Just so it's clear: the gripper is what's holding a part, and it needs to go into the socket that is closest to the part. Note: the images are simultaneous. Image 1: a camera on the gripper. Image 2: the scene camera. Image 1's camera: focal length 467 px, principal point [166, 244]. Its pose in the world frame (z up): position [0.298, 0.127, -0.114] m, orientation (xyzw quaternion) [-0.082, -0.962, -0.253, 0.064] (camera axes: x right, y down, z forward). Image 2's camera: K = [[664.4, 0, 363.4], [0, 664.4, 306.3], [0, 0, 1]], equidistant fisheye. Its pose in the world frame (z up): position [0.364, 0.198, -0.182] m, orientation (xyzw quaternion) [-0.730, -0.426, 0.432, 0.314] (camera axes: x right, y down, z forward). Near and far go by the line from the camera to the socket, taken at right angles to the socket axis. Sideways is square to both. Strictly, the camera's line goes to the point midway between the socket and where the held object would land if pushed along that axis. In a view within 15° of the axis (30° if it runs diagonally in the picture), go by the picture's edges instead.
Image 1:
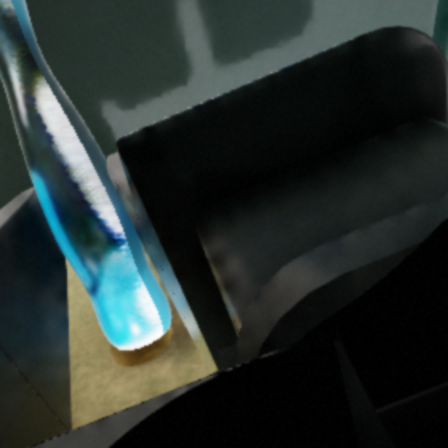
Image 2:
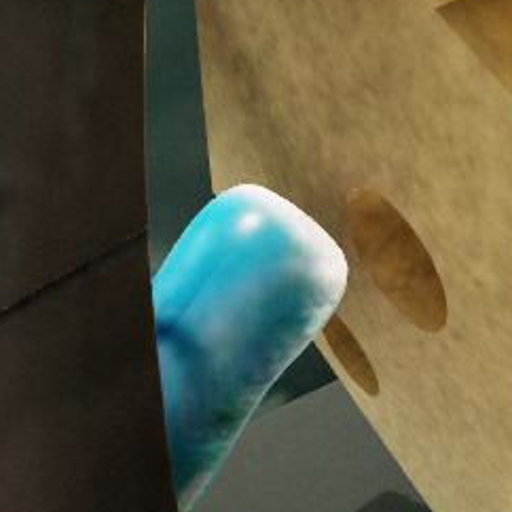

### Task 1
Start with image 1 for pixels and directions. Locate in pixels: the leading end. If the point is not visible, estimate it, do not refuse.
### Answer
[146, 339]
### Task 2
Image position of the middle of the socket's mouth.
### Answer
[140, 339]
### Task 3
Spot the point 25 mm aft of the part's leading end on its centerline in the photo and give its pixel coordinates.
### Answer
[103, 245]
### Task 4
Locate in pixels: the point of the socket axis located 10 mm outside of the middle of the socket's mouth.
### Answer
[125, 312]
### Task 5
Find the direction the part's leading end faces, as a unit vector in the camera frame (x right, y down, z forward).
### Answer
[0.39, 0.91, 0.14]
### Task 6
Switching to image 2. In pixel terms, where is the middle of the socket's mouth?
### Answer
[393, 262]
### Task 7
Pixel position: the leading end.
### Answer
[301, 218]
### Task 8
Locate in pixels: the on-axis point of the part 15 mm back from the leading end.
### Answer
[210, 333]
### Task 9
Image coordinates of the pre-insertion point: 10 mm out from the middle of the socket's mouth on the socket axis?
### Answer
[316, 309]
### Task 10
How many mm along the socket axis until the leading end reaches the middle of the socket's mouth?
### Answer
6.5 mm
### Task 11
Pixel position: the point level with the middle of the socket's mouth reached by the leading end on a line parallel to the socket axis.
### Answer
[352, 190]
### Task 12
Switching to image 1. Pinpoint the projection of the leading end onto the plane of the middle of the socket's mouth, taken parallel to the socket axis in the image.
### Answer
[155, 356]
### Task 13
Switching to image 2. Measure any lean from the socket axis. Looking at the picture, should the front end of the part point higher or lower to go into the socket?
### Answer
lower
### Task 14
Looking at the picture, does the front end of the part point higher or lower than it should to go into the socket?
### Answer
higher
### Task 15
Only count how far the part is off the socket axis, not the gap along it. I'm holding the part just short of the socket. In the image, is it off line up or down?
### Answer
up
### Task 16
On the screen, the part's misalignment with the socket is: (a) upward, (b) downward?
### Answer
(a) upward
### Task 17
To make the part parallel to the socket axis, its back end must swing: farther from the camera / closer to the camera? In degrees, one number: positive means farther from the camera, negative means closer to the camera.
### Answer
-8
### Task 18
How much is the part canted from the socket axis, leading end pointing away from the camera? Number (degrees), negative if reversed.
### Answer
-8
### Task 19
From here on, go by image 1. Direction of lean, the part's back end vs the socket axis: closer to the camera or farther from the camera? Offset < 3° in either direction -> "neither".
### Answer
farther
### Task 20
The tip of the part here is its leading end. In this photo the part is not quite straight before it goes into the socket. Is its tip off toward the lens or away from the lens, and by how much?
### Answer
Toward the lens, 22°
